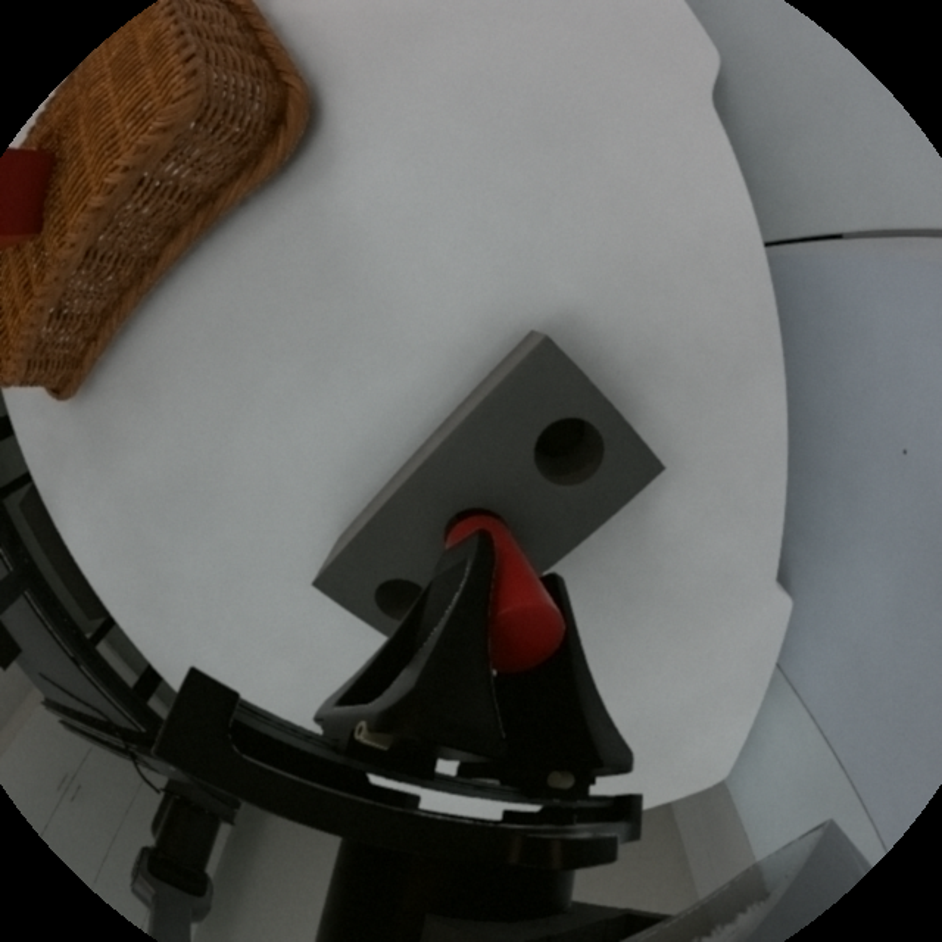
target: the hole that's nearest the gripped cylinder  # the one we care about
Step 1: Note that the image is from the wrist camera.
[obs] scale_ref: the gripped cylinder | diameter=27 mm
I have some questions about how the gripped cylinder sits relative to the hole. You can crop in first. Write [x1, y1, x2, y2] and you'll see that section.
[380, 510, 610, 740]
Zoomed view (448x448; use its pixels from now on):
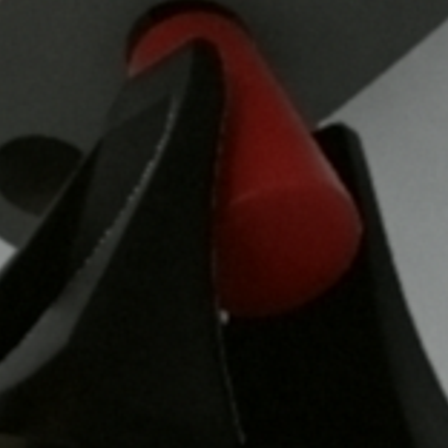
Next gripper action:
Swing the gripped cylinder's back end 13° to the left and 5° further from the camera, pivoting on its leading end. Then guide it straight in.
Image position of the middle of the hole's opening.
[189, 53]
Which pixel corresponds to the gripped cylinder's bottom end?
[191, 68]
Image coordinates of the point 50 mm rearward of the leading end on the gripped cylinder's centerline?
[258, 216]
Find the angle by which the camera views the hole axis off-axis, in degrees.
32°
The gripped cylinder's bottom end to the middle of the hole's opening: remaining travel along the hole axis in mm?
5.5 mm
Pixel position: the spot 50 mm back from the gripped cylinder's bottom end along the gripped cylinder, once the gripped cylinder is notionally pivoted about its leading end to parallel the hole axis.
[185, 241]
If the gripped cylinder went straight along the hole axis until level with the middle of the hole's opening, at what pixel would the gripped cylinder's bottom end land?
[192, 54]
